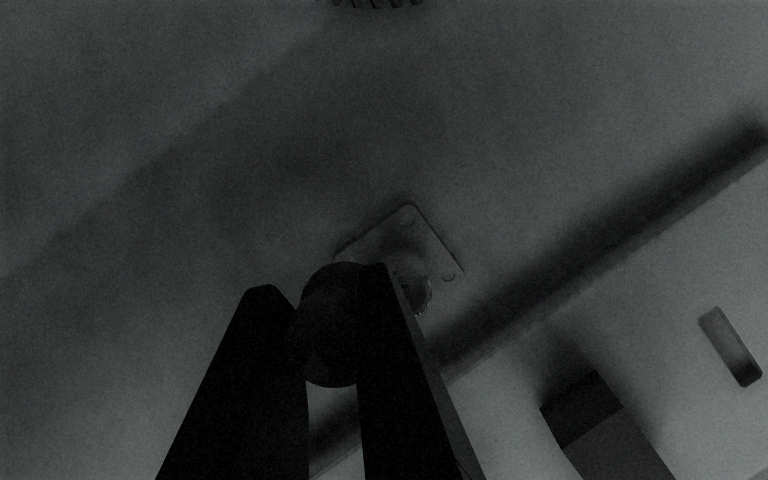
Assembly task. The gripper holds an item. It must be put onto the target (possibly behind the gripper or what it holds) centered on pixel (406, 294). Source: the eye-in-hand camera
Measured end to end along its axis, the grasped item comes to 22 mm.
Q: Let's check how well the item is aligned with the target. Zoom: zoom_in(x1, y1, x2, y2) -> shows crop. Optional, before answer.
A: zoom_in(210, 160, 510, 460)
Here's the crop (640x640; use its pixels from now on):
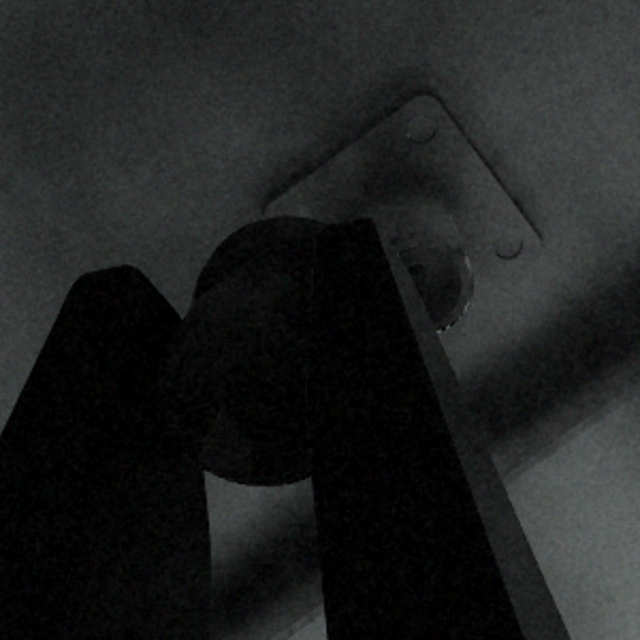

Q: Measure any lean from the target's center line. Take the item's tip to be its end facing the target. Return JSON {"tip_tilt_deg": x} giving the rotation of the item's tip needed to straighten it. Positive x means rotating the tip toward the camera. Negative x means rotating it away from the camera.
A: {"tip_tilt_deg": -6}

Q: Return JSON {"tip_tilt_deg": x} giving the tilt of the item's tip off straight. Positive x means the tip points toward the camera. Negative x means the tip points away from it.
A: {"tip_tilt_deg": 6}

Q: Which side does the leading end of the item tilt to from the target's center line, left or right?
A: right

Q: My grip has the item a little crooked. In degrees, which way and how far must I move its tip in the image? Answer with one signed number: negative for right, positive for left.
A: 14°

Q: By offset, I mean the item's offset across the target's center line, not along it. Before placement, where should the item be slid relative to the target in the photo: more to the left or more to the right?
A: It should be slid more to the right.

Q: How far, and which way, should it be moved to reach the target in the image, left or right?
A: 9.3 mm right
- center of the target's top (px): [420, 286]
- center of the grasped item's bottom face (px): [297, 305]
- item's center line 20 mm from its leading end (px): [235, 438]
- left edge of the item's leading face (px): [202, 313]
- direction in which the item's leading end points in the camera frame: [0.17, -0.37, 0.92]
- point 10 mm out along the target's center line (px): [432, 328]
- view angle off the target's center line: 18 degrees
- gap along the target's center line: 2.4 mm
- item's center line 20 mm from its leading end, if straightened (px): [305, 401]
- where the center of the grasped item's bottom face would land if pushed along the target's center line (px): [296, 295]
